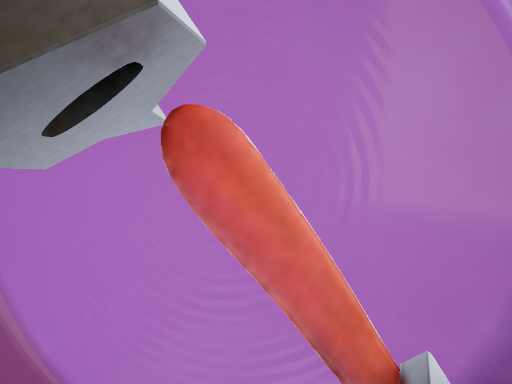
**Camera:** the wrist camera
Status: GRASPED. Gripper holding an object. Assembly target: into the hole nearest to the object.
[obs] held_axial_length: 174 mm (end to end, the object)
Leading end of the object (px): (173, 108)
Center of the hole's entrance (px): (92, 100)
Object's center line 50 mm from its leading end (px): (308, 303)
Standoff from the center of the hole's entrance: 8.7 mm
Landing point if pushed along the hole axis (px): (151, 75)

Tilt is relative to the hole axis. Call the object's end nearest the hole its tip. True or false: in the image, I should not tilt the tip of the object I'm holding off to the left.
True

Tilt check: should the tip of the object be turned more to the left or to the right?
right

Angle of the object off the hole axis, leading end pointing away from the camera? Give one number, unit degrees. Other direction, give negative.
-5

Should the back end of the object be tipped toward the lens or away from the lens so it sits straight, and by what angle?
Toward the lens, 5°

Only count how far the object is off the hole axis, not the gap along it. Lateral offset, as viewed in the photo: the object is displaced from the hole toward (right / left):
Right

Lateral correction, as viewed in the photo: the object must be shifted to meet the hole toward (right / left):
Left

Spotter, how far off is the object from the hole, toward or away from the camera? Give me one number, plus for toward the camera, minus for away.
-4.9 mm

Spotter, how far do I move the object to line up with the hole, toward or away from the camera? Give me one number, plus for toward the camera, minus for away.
+4.9 mm
